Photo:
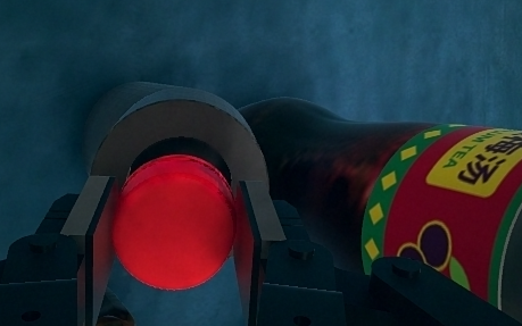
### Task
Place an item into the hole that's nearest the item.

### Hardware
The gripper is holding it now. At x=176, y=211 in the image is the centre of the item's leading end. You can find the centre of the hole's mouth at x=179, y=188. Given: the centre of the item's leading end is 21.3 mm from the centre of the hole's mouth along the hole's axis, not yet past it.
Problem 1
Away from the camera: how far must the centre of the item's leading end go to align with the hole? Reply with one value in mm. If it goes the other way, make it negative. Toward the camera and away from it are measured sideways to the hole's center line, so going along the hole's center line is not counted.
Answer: -0.3
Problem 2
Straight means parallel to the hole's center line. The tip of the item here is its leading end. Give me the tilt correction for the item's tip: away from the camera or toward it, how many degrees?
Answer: Away from the camera, 2°
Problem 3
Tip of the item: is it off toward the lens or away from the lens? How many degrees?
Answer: Toward the lens, 2°
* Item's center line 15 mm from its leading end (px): x=176, y=232
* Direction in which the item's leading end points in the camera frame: [-0.06, -0.16, 0.98]
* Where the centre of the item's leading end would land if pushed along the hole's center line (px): x=179, y=189
